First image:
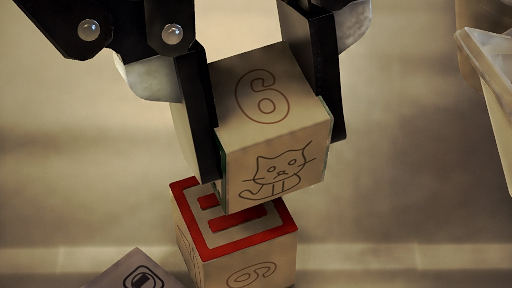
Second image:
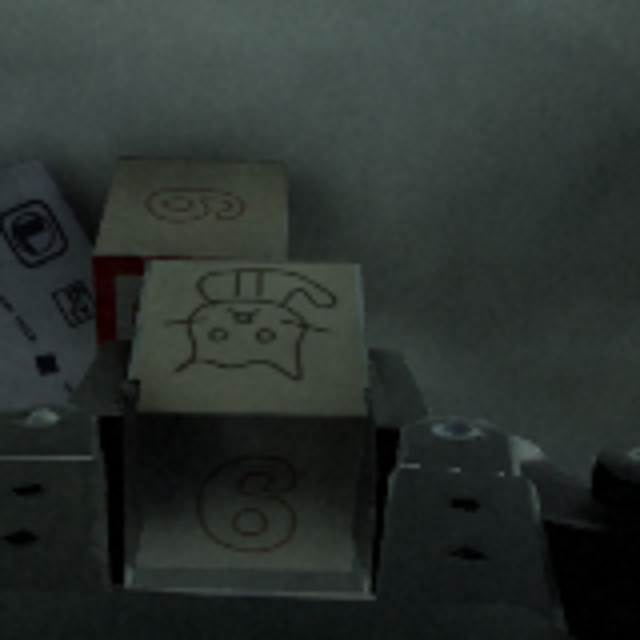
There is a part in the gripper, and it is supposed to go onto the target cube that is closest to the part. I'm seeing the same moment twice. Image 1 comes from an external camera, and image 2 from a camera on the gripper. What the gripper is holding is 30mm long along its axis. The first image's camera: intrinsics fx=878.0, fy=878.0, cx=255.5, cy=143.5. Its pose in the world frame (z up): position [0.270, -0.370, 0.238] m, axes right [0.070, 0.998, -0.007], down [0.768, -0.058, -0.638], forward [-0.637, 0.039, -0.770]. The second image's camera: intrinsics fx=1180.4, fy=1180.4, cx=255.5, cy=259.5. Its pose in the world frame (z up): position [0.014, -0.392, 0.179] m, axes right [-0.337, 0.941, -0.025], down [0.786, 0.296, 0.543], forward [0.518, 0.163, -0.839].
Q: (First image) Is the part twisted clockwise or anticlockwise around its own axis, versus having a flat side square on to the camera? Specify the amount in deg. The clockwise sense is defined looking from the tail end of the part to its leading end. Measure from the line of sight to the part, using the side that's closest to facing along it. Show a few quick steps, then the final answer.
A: Across its leading end, its midline runs from (206, 175) to (301, 142)
Square to the camera, that would run from (202, 156) to (306, 161)
So it's rolled about 25° anticlockwise
Answer: 25° anticlockwise
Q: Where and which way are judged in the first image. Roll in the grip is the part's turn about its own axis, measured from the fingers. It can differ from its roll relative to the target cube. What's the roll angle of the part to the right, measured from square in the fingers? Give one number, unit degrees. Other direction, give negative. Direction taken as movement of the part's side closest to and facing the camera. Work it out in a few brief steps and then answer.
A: Across its leading end, its midline runs from (206, 175) to (301, 142)
Square in the fingers, that would run from (205, 174) to (302, 143)
So it's rolled about 1° to the right
Answer: +1
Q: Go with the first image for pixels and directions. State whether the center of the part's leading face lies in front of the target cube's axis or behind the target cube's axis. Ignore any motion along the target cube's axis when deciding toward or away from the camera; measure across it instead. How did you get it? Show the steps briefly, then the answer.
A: The first image: leading end at (254, 158), target cube at (232, 205)
The second image: leading end at (252, 339), target cube at (189, 338)
Let g be the gap along the axis, d the offset away from the first image's camera, and s the offset to the right in the first image
s ≈ 6.9 mm
In the first image it looks 13.1 mm out along the axis: 0.58 g + 0.81 d - 0.02 s = 13.1
In the second image it looks -0.9 mm out along the axis: 0.6 g - 0.77 d + 0.2 s = -0.9
Solving: g = 8.9 mm, d = 9.9 mm
Answer: Behind
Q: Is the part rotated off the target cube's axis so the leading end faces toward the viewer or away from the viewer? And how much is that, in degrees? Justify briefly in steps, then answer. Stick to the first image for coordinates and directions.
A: Leading end at (254, 158)
30 mm back along its center line: (258, 93)
If it were straight, that would be at (253, 86)
The difference has a component of 6.2 px toward the viewer
At about 2.81 px/mm, that's 6.2 / 2.81 = 2.2 mm
Its tail end leans asin(2.2 / 30) = 4° that way, so its leading end points away from the viewer
Answer: 4° away
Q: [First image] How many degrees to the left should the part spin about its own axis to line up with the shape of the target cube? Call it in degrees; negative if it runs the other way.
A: +1
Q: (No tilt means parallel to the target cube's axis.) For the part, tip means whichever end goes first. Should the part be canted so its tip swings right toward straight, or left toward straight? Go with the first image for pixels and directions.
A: Right
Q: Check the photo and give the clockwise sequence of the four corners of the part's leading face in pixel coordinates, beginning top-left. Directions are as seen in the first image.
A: (187, 135), (281, 105), (323, 182), (225, 216)
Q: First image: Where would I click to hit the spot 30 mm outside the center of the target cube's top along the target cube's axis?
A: (228, 138)
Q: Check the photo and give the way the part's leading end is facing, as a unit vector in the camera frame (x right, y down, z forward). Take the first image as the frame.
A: [-0.03, 0.58, 0.81]
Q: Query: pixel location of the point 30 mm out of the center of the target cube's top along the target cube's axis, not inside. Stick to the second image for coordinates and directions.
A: (173, 472)
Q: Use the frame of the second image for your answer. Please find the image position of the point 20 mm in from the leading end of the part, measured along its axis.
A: (248, 439)
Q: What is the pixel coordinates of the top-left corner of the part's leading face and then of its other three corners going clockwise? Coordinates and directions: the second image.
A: (145, 257), (361, 261), (349, 414), (154, 410)
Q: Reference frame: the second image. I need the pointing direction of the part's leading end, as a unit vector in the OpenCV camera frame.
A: [0.02, -0.61, 0.79]
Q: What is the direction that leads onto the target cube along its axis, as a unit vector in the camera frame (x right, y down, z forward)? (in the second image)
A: [0.02, -0.54, 0.84]
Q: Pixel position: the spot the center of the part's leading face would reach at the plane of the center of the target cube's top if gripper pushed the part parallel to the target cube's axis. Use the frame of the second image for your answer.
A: (254, 304)
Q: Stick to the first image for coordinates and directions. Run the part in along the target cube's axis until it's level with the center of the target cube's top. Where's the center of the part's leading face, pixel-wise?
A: (255, 177)
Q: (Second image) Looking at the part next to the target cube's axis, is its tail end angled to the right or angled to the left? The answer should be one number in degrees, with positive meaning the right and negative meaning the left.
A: +1
